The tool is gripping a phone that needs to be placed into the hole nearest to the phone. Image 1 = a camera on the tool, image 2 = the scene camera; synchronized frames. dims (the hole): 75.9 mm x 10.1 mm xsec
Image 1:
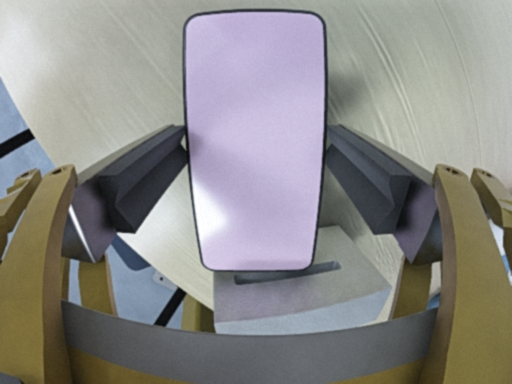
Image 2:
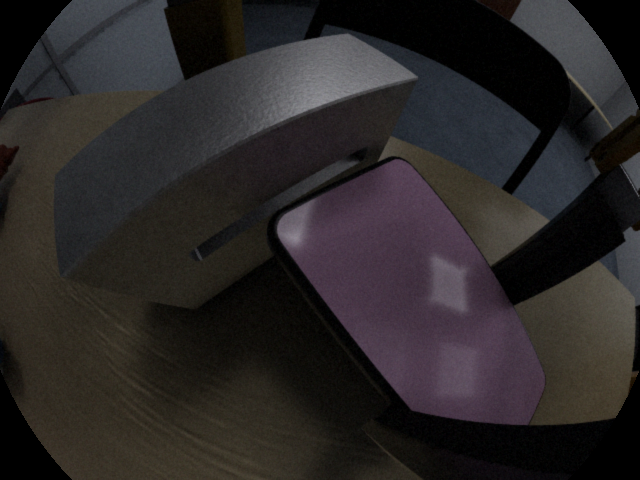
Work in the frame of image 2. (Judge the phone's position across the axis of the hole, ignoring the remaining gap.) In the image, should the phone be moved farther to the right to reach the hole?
No
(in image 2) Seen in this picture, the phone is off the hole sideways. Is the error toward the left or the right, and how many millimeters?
Toward the right, 18.6 mm
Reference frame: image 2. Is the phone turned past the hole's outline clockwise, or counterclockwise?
clockwise
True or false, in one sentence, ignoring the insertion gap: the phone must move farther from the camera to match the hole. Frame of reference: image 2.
False, it must not move farther from the camera.
